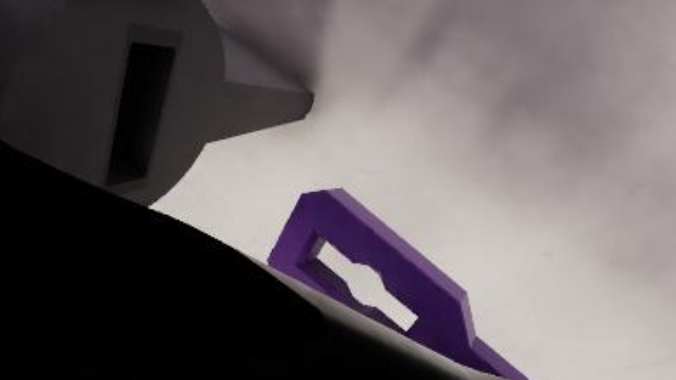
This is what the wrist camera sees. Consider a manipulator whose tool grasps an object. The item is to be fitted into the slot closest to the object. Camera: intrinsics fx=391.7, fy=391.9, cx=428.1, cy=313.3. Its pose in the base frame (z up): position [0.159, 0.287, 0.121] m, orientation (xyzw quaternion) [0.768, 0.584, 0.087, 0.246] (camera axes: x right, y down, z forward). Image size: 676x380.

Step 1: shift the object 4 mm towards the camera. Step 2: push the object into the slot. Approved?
No. Swing the object's tail end 6.1° up in the image and 8.7° away from the camera, pivoting on its leading end. Roll it 2.2° counterclockwise, as seen from its tail end. Then make that move, and slide it straight in.
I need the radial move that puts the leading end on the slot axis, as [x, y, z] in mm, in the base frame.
[-1.5, 1.9, 3.1]
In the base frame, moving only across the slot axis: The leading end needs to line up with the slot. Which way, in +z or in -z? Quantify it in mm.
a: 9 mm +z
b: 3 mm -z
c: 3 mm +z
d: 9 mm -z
c
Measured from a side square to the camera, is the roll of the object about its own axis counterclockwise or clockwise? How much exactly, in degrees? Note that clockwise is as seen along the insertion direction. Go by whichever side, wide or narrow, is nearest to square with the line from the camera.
29.1° counterclockwise
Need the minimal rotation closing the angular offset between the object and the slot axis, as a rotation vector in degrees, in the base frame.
[-7, 8, 1]
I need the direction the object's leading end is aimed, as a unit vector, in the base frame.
[-0.78, -0.60, -0.18]
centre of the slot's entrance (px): (139, 119)
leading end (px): (292, 226)
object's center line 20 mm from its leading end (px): (383, 300)
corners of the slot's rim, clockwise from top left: (131, 41), (176, 48), (145, 177), (104, 187)
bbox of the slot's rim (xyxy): [104, 41, 176, 187]
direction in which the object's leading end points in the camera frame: [-0.77, -0.64, -0.01]
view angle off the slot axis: 57.4°
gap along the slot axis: 26 mm
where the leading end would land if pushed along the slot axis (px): (152, 132)
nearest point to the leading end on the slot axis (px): (289, 219)
